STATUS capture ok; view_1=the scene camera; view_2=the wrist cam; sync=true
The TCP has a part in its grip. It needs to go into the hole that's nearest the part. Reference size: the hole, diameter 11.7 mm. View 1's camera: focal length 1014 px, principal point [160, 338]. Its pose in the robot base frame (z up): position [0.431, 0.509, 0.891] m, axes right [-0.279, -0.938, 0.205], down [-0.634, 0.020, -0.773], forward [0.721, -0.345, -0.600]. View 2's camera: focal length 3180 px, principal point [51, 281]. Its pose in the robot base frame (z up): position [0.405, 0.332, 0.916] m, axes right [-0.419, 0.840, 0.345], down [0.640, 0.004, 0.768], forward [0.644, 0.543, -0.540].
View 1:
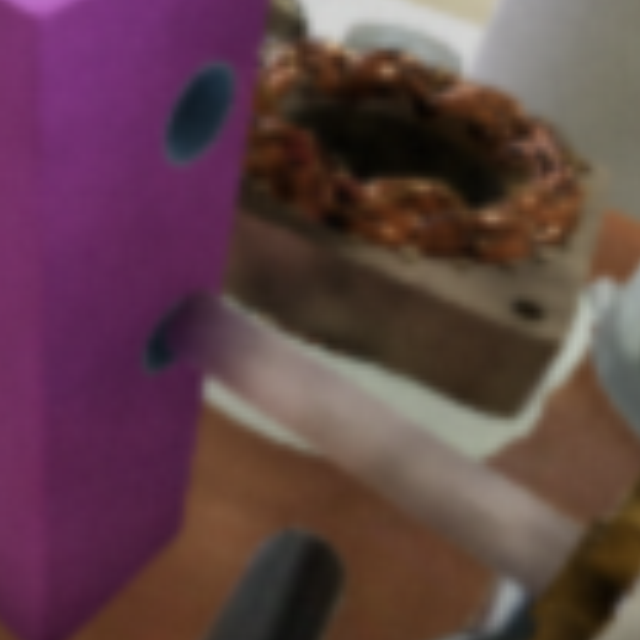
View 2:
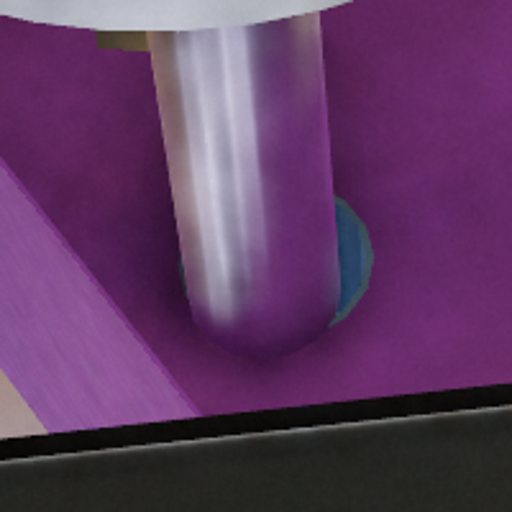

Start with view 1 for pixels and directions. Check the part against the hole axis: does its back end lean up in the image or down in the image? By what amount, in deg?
0°
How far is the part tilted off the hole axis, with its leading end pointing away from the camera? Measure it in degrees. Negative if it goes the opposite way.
0
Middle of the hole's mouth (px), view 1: [173, 335]
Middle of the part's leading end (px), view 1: [186, 319]
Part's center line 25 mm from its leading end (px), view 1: [335, 416]
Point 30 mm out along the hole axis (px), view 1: [351, 456]
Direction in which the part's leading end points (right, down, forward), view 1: [-0.76, -0.51, 0.41]
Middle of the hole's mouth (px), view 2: [275, 260]
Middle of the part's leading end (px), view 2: [264, 293]
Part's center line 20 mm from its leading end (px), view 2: [243, 118]
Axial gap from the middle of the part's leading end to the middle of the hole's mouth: 0.4 mm
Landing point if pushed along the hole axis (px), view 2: [264, 296]
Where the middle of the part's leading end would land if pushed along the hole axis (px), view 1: [184, 317]
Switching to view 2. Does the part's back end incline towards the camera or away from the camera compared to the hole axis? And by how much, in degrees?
0°
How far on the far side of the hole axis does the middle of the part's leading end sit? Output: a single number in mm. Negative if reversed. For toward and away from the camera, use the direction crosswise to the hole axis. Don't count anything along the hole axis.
-2.8
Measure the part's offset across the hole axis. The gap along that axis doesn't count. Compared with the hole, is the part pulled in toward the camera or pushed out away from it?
Pulled in
